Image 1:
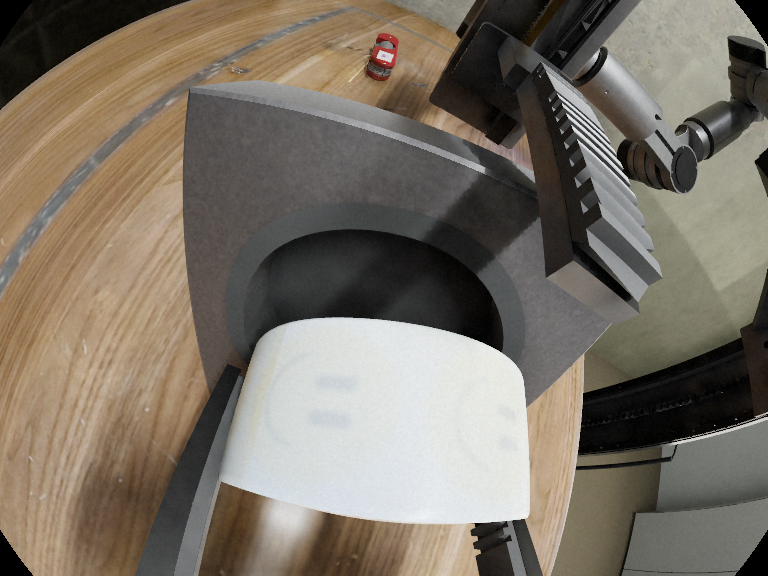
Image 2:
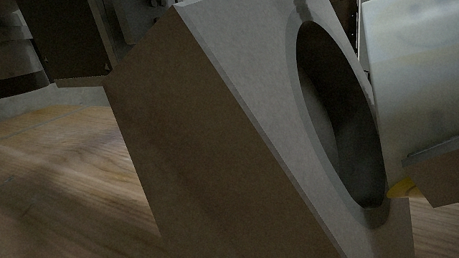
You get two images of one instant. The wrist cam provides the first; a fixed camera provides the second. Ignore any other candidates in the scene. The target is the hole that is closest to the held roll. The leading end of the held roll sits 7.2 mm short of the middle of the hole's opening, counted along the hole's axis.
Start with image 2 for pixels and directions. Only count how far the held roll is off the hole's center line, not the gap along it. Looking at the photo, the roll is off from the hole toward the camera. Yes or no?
No
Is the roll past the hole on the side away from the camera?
Yes
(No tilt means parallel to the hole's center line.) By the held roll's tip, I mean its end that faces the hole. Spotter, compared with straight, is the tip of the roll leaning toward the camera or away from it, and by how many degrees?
Toward the camera, 9°
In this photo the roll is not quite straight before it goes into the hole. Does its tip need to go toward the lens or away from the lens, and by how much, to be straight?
Away from the lens, 9°
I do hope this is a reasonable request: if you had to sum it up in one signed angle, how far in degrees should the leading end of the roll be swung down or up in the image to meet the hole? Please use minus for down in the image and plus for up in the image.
-11°
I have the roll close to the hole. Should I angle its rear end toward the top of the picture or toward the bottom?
Top
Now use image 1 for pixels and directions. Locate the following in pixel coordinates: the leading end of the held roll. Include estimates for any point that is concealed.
(383, 390)
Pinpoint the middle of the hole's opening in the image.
(364, 352)
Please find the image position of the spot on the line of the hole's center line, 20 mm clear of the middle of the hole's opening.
(349, 421)
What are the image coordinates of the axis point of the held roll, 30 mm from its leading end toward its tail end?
(365, 512)
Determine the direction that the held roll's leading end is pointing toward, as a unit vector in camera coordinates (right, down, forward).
[0.13, -0.77, 0.62]
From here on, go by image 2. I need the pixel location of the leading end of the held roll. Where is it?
(374, 102)
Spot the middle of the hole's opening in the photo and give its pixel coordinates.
(347, 109)
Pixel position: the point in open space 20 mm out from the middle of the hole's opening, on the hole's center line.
(414, 87)
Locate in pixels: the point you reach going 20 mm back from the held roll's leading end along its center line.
(446, 91)
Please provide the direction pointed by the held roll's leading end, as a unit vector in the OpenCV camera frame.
[-0.85, 0.12, 0.52]
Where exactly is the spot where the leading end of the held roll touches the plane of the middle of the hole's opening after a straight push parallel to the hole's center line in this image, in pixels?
(353, 108)
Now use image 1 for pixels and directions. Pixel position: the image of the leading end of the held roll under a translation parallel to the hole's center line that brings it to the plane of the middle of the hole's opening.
(386, 368)
